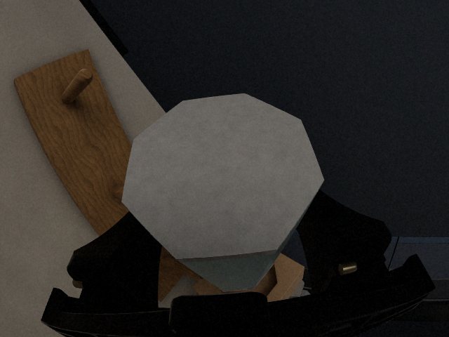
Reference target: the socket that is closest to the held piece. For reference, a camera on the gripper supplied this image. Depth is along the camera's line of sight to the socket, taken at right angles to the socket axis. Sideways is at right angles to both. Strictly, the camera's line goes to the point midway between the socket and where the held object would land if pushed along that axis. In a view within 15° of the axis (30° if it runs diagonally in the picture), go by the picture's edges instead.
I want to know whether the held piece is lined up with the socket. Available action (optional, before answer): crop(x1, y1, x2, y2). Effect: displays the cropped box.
crop(130, 50, 410, 330)
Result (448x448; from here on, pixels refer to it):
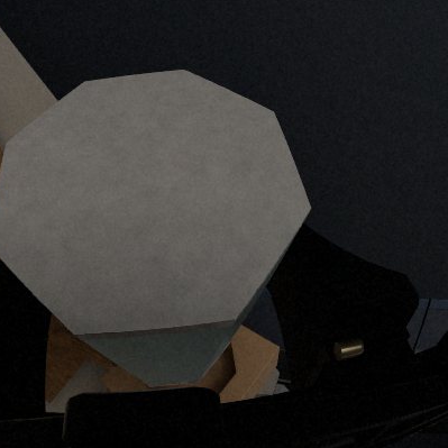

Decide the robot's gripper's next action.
Tilt the held piece's tail end 4° left and 15° away from the camera, pivoting on its leading end. Shift the held piece 1 mm away from the camera. Then slide it straight in.
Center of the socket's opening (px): (188, 363)
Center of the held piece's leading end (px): (169, 329)
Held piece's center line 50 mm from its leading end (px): (165, 311)
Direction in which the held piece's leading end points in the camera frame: [0.08, 0.56, 0.82]
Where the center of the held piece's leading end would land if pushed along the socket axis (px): (189, 363)
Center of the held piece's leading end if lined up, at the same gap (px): (168, 329)
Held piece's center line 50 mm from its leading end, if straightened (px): (150, 296)
